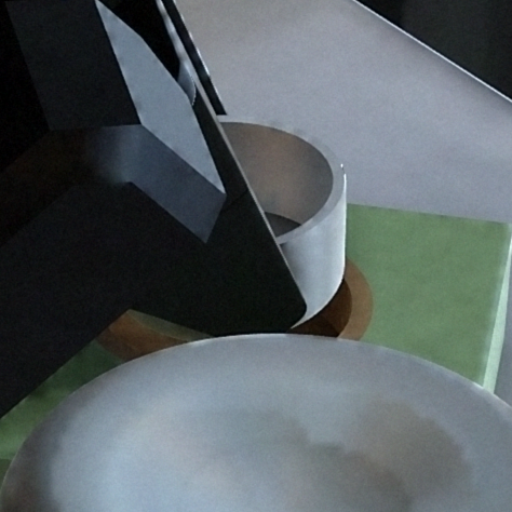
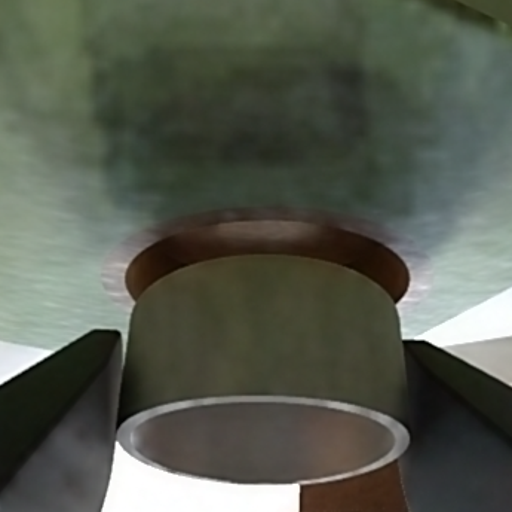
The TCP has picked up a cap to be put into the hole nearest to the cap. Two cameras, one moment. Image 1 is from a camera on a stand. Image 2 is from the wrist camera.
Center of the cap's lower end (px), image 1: (226, 278)
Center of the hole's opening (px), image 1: (224, 297)
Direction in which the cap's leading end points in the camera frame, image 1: [0.02, 0.80, 0.60]
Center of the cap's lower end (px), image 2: (265, 317)
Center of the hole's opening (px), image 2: (267, 291)
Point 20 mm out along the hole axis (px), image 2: (265, 427)
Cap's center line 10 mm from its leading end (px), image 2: (264, 383)
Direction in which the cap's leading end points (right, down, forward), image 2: [0.07, -0.86, 0.50]
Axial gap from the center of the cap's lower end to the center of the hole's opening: 4.0 mm
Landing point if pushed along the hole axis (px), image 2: (266, 291)
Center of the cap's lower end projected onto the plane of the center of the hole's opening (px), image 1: (225, 298)
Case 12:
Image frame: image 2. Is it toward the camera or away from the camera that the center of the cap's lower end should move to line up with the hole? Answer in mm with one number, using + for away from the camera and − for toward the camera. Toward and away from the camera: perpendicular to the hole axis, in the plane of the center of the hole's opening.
-0.1
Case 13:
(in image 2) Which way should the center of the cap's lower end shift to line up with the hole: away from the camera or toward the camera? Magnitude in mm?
Toward, 0.1 mm
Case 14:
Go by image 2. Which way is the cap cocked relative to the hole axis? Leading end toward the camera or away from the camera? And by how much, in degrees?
Away, 5°
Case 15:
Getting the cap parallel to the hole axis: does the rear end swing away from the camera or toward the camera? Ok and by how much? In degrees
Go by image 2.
Away, 5°
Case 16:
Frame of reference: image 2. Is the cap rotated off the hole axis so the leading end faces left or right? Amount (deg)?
0°
